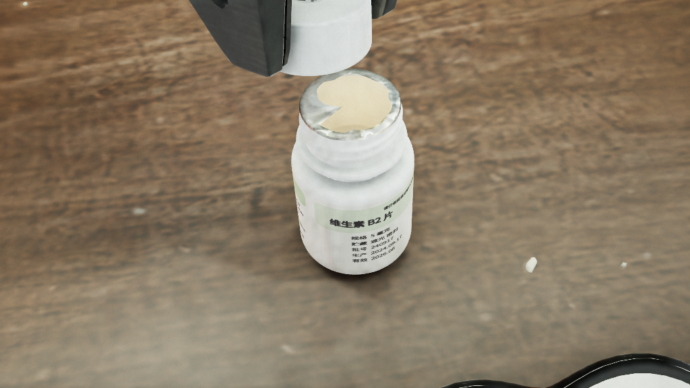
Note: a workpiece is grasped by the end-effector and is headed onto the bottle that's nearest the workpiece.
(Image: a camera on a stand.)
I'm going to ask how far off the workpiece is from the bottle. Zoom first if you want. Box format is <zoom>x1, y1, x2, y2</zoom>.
<zoom>140, 0, 440, 300</zoom>
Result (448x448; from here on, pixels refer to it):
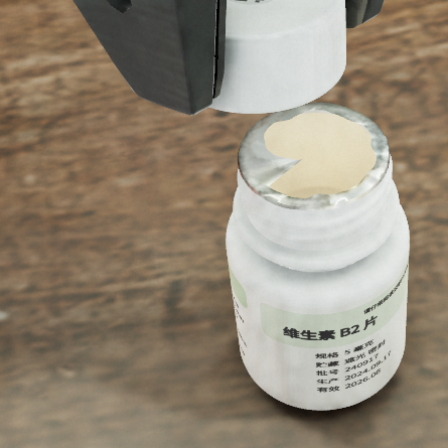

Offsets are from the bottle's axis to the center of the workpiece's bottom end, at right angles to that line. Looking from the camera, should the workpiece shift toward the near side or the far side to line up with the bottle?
Near side

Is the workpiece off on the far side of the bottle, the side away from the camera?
Yes

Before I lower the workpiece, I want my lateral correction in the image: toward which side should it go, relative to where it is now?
The right.

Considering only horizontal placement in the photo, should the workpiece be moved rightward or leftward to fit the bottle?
It should be moved rightward.

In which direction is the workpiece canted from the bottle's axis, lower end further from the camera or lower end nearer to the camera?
Nearer

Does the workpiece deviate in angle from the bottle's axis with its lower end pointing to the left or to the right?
Left

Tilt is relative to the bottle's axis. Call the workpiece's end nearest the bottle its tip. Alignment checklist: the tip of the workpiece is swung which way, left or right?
left

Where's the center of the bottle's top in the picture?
[313, 152]

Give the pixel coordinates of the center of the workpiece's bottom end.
[256, 62]

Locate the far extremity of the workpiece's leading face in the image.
[254, 15]

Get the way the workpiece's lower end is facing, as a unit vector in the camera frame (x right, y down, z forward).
[0.01, 0.72, 0.69]

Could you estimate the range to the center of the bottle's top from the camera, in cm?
17.6 cm

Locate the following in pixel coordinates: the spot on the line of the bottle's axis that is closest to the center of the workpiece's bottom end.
[310, 90]

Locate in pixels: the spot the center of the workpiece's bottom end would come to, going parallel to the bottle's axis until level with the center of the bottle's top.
[261, 124]

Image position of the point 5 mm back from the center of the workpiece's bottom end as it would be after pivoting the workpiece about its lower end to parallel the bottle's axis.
[254, 34]
